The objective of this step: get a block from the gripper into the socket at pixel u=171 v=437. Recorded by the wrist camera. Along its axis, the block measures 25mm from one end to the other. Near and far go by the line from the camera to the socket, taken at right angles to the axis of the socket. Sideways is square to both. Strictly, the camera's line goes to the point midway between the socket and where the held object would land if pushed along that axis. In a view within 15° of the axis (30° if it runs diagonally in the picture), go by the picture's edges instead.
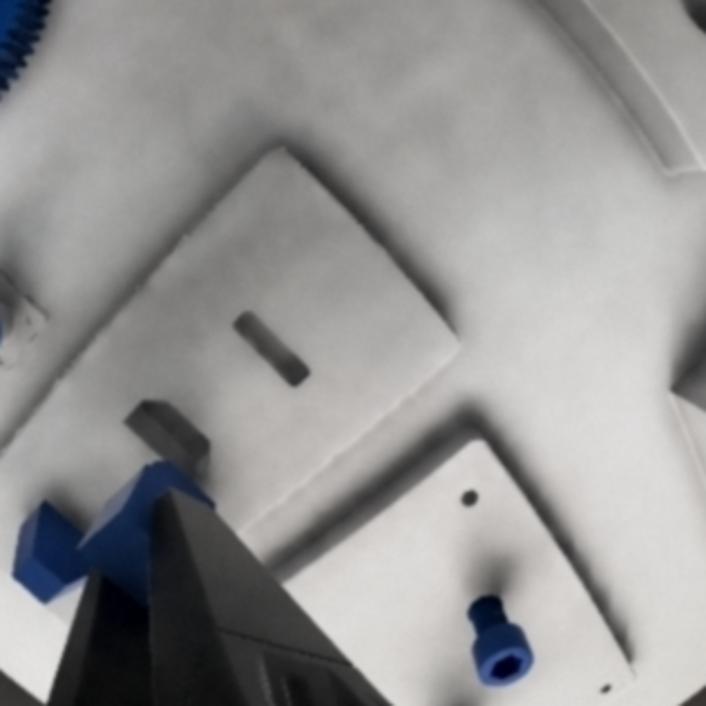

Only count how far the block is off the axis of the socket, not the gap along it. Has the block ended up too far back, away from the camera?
Yes

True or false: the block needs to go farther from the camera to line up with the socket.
False

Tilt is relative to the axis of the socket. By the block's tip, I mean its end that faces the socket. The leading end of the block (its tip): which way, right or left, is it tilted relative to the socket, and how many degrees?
Left, 2°

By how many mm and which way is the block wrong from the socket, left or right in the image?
6.6 mm right
